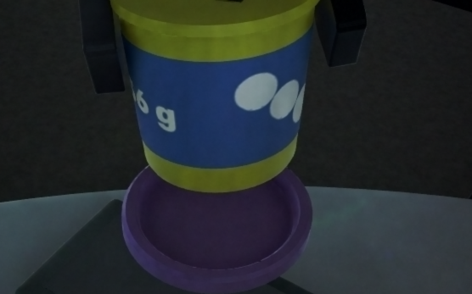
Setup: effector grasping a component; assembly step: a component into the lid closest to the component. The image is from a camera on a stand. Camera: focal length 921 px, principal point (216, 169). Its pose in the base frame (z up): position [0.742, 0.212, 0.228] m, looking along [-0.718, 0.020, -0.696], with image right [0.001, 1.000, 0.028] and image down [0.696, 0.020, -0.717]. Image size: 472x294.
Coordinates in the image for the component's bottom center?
(220, 150)
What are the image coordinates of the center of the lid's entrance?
(217, 205)
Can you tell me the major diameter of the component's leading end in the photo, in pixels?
151 px
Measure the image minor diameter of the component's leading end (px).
83 px
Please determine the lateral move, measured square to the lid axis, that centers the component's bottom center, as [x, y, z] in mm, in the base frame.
[-0.6, -0.3, 0.0]
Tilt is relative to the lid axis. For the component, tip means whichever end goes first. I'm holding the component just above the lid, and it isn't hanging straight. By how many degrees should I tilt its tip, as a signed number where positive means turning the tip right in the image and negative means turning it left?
-4°
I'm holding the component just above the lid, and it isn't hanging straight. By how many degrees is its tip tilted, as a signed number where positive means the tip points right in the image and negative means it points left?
4°
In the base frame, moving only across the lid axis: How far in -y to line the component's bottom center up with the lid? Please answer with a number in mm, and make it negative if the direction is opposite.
0.3
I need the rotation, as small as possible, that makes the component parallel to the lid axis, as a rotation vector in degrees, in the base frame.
[-4, 9, 0]
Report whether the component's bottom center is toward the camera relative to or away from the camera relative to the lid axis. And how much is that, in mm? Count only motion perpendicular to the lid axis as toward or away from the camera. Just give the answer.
toward, 0.6 mm
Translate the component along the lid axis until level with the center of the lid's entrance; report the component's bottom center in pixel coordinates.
(218, 207)
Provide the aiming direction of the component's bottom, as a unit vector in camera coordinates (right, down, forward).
[0.04, 0.82, 0.57]
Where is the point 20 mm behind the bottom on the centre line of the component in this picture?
(217, 80)
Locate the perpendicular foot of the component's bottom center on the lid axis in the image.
(219, 148)
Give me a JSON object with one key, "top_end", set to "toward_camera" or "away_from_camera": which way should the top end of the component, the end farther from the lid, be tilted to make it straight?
{"top_end": "toward_camera"}
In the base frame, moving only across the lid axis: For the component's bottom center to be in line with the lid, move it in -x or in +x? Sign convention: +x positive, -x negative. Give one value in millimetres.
-0.6
